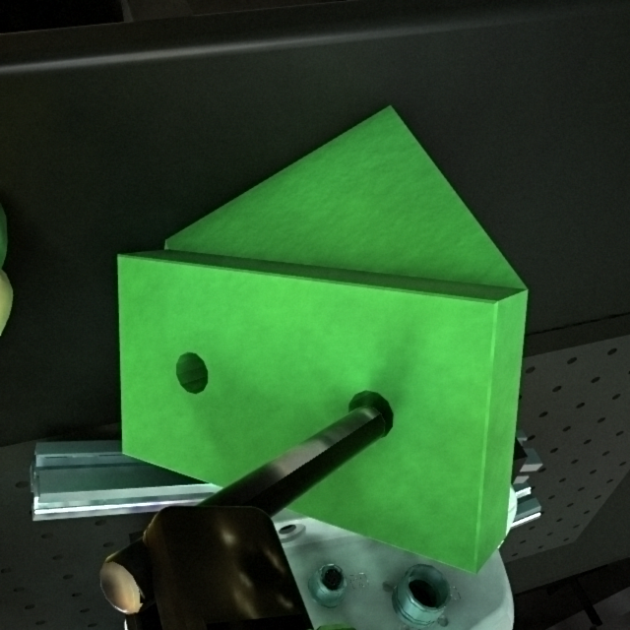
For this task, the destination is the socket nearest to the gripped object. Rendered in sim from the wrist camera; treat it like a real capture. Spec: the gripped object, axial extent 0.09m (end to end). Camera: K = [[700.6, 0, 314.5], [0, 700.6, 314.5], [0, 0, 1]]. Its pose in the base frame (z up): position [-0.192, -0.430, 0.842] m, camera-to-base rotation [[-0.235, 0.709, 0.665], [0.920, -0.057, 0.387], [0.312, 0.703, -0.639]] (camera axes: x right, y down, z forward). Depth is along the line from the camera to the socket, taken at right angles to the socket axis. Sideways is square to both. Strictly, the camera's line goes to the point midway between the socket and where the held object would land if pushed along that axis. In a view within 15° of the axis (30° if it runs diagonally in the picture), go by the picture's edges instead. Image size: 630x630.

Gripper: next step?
Swing the gripped object's back end 2° up in the image and 2° away from the camera, pivoting on its leading end. Shift the gripped object 0.002 m up in the image. Then guide it straight in.
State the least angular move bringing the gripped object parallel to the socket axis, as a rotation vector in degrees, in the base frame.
[3, 0, 1]
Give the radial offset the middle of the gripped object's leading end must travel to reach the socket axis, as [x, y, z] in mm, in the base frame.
[-0.7, -0.5, -1.3]
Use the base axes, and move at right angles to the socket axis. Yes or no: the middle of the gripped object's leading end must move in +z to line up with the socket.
no
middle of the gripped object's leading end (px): (370, 421)
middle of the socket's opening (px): (370, 415)
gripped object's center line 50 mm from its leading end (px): (262, 493)
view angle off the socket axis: 33°
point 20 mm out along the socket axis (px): (329, 437)
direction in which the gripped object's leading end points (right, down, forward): [0.50, -0.16, 0.85]
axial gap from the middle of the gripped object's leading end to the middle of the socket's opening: 0.001 m
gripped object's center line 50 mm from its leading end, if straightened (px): (251, 489)
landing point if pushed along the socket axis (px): (373, 420)
